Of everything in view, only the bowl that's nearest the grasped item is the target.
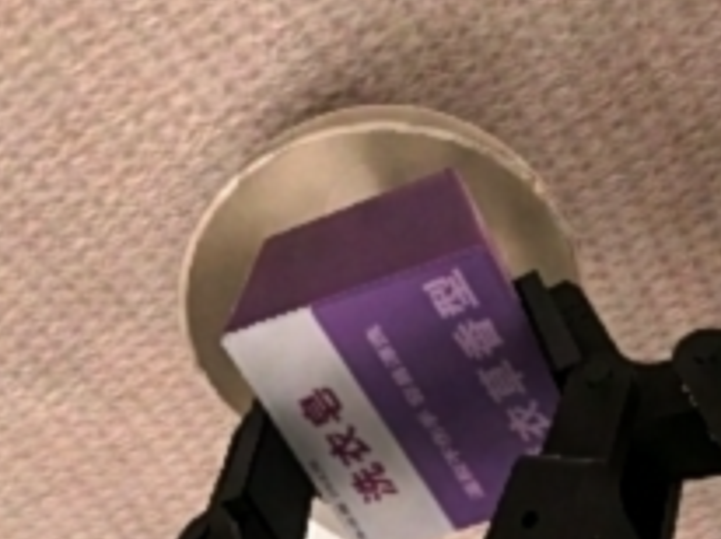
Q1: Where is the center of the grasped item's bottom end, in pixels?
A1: [410, 298]
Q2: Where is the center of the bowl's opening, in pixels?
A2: [384, 314]
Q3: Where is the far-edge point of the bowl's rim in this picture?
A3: [381, 470]
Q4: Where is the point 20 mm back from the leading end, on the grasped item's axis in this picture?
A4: [408, 347]
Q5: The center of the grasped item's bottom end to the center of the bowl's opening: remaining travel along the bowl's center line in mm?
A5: 1.6 mm
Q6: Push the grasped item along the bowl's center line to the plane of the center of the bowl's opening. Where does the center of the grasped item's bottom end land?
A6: [410, 295]
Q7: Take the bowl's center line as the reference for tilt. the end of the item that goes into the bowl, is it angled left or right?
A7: right
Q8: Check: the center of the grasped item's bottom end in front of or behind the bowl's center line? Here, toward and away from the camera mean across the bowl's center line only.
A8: in front
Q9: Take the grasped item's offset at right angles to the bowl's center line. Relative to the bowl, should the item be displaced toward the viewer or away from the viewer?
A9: Away from the viewer
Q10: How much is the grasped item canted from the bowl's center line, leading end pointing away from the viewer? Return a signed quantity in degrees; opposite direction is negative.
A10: 0
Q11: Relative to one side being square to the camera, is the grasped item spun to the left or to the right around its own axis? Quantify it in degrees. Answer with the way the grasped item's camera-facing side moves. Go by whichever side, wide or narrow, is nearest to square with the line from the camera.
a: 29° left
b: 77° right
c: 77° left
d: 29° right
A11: a
